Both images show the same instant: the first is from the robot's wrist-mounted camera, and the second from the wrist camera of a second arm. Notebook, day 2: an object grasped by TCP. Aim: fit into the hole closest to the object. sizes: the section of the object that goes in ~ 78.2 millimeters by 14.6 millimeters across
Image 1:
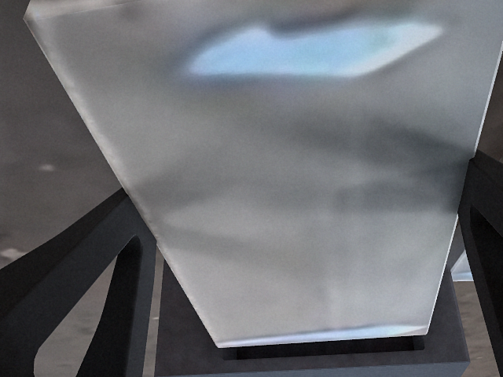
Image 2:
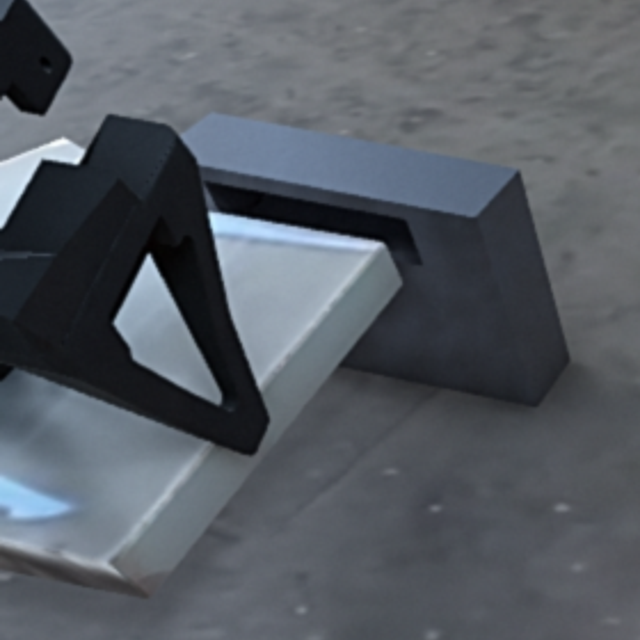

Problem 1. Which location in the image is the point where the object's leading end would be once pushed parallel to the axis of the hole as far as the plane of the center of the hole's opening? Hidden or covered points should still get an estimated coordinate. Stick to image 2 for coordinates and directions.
(315, 225)
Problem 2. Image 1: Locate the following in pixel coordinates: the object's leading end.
(317, 324)
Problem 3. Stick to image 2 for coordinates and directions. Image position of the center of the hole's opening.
(314, 223)
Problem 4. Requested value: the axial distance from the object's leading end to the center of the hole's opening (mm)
13
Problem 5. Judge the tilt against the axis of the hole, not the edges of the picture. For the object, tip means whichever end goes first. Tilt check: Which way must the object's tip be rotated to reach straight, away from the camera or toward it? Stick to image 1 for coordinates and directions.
The tip must be rotated 3.7° away from the camera.
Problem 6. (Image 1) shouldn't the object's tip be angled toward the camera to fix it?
no
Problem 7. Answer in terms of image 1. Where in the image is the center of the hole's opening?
(319, 335)
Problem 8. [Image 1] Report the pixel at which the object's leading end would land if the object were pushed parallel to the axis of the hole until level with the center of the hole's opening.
(319, 334)
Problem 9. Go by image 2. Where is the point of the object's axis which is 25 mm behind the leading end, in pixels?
(257, 286)
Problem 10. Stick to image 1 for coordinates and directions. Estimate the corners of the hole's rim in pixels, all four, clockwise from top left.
(222, 322), (418, 310), (425, 349), (222, 360)
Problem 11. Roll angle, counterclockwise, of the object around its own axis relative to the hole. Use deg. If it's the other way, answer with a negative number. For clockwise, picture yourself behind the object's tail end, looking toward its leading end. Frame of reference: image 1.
+0.1
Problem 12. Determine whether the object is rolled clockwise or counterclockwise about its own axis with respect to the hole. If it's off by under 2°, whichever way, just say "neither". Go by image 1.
neither
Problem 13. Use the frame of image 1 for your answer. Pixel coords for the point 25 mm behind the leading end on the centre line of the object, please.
(312, 296)
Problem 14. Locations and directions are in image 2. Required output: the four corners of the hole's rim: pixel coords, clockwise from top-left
(201, 180), (406, 219), (424, 266), (228, 228)
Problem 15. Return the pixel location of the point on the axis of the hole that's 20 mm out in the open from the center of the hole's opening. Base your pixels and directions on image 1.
(316, 319)
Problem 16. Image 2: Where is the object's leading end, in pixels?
(295, 244)
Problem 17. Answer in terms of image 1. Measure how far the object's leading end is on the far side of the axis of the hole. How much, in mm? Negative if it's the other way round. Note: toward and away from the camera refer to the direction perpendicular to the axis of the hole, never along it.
+1
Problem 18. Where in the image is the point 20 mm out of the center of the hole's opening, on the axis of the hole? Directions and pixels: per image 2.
(283, 252)
